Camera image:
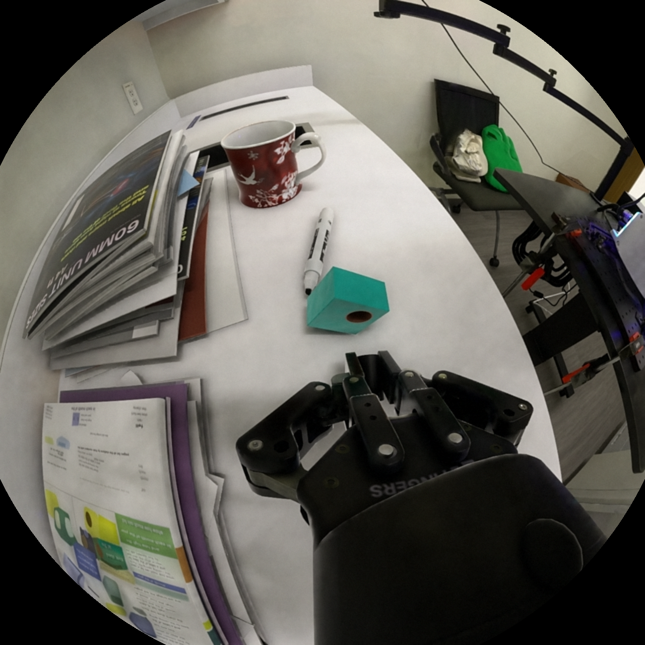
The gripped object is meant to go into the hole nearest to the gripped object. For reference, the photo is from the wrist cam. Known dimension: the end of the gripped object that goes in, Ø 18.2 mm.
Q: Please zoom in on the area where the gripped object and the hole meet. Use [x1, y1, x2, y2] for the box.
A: [310, 270, 450, 410]
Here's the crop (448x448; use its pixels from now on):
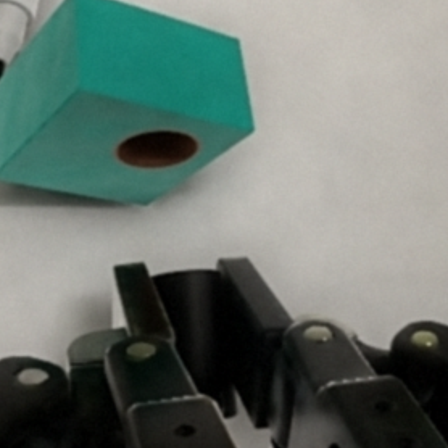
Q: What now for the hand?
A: Tilt the gripped object's tail end 10.7 degrees to the near side, pivoting on its leading end. Move the gripped object 3 mm left and 4 mm to the near side. Then slide it straight in.
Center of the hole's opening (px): (157, 150)
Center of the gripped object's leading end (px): (184, 274)
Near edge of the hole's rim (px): (154, 131)
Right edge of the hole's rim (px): (198, 146)
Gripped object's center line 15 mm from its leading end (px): (190, 342)
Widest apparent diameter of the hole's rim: 81 px
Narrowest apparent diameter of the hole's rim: 36 px
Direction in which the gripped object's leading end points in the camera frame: [-0.06, -0.96, 0.26]
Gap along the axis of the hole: 29 mm
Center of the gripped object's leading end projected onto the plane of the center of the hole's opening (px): (173, 157)
